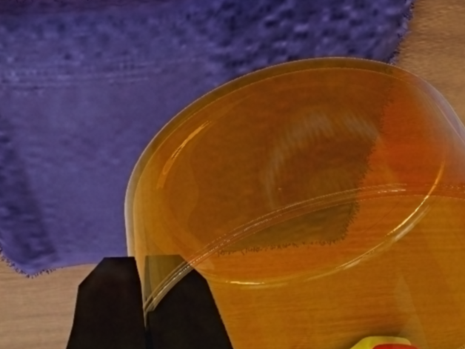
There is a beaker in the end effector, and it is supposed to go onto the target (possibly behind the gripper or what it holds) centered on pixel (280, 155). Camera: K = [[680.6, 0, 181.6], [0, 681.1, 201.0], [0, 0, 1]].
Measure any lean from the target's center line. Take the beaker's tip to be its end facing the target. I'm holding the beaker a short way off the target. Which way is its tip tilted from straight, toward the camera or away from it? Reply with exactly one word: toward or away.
away
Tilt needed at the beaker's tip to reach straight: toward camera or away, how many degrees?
Toward, 5°
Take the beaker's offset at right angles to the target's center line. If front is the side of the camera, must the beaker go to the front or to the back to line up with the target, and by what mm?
To the front, 1.6 mm.
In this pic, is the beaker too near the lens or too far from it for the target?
Too far
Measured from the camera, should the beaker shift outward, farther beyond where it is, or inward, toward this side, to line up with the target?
Inward
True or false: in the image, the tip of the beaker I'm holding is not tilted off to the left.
False
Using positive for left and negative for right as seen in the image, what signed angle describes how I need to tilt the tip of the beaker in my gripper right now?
-2°
